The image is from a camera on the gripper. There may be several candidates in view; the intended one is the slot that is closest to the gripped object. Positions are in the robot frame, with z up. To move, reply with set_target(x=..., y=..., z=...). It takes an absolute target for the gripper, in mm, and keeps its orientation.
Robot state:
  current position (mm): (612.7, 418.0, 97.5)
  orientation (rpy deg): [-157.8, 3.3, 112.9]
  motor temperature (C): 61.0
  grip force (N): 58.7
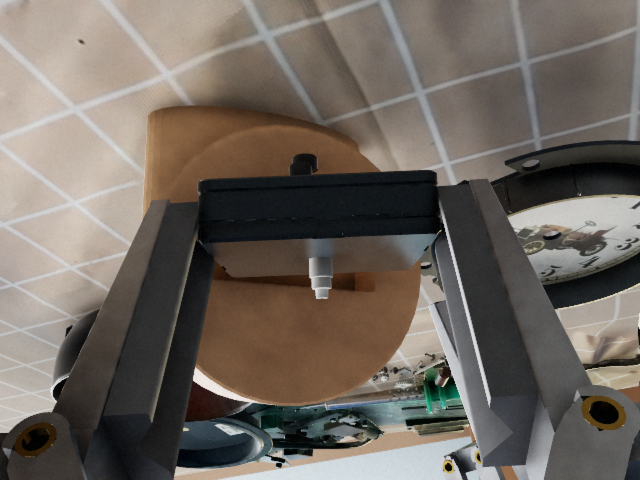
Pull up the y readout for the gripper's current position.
418.0 mm
